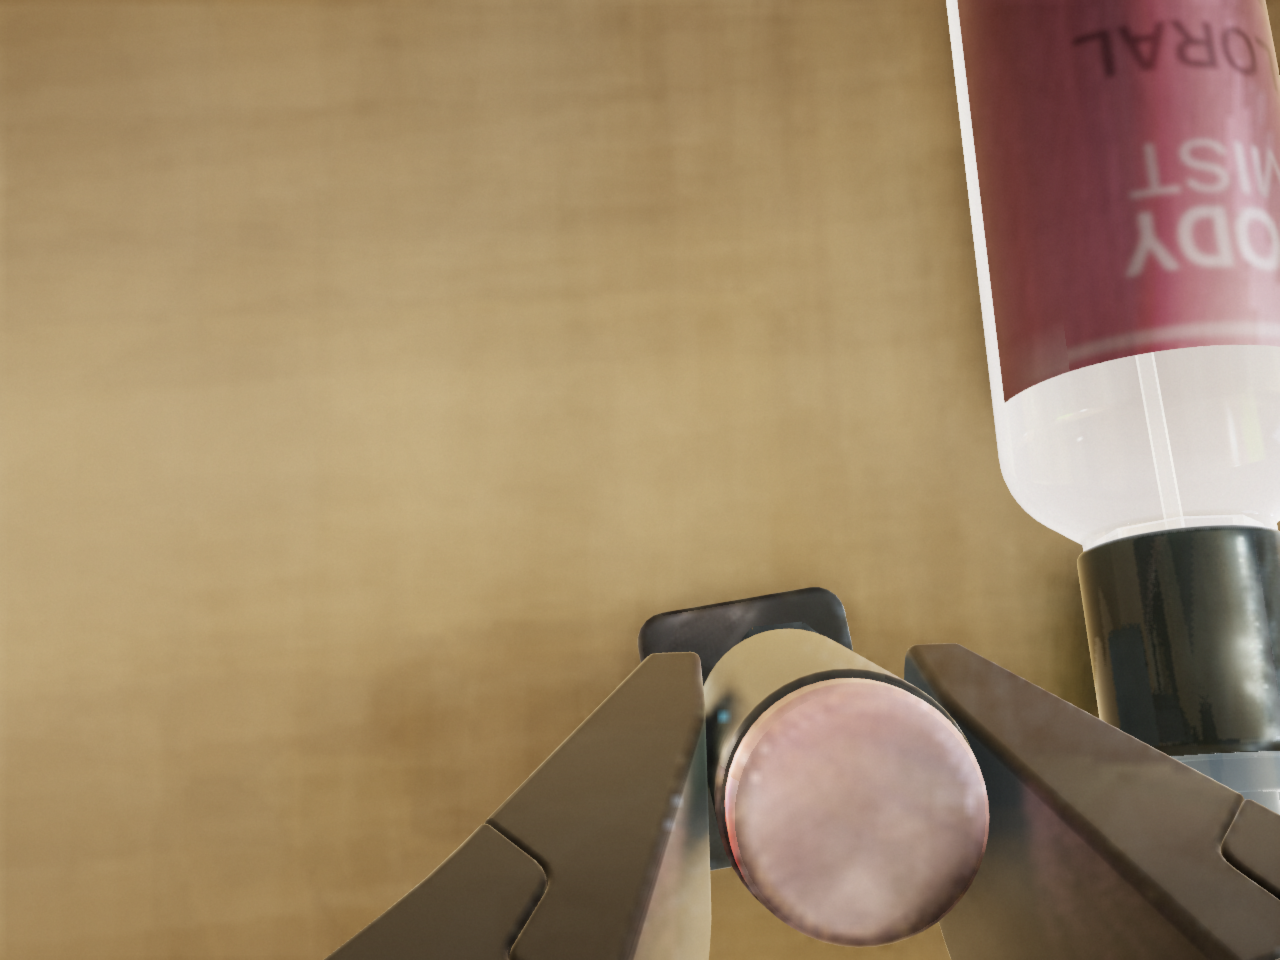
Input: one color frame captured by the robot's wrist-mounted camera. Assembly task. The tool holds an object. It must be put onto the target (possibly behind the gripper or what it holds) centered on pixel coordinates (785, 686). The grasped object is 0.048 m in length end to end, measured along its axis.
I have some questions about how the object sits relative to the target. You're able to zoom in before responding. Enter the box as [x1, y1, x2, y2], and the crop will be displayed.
[620, 570, 1000, 950]
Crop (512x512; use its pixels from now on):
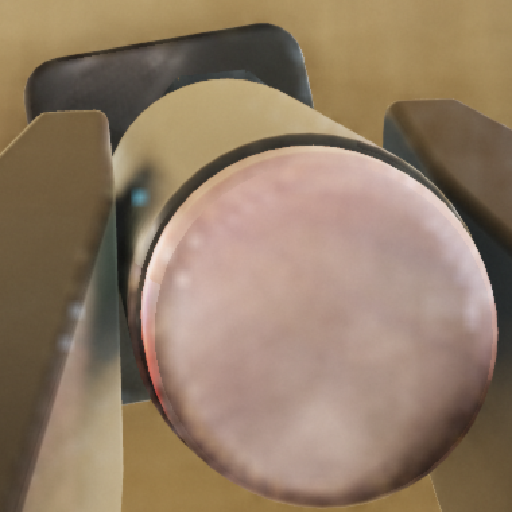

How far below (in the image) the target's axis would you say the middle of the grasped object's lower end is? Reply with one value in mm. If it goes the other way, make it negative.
3.5

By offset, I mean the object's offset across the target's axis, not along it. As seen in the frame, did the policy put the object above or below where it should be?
Below
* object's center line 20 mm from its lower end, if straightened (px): [255, 171]
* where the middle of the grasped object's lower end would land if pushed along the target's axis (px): [225, 206]
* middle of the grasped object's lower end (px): [227, 203]

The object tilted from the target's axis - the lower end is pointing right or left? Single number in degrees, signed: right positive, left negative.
0

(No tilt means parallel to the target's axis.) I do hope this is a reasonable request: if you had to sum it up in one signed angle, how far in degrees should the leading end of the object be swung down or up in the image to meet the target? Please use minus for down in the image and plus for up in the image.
-12°

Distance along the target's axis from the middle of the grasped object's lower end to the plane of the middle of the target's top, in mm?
Hard to tell from nearly end-on: probably 0 to 11 mm. A side view would help.
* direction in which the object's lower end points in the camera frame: [0.02, 0.06, 1.00]
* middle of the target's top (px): [222, 157]
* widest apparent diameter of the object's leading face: 251 px
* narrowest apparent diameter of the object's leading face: 247 px
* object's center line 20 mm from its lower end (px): [258, 244]
